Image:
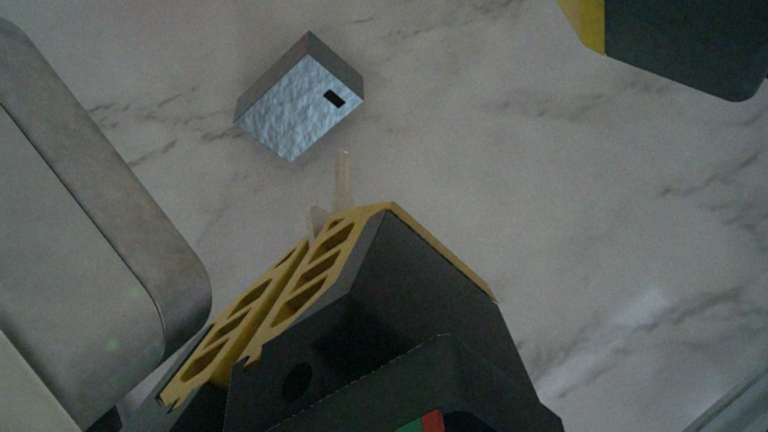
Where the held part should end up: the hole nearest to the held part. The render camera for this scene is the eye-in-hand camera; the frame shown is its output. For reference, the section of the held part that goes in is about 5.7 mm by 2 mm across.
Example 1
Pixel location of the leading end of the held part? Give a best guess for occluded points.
(343, 151)

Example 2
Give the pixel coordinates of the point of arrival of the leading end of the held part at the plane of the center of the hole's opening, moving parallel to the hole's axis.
(343, 92)

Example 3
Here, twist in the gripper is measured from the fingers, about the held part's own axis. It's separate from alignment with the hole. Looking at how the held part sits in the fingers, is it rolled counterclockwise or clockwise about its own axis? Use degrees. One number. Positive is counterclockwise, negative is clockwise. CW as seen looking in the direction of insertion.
5

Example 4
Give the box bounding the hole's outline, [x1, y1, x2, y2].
[322, 88, 346, 109]

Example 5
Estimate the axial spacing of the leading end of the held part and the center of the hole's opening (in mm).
30.5 mm

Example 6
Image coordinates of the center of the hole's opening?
(334, 98)

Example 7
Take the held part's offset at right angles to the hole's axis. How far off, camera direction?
2.6 mm too close to the camera.

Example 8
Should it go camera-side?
No.
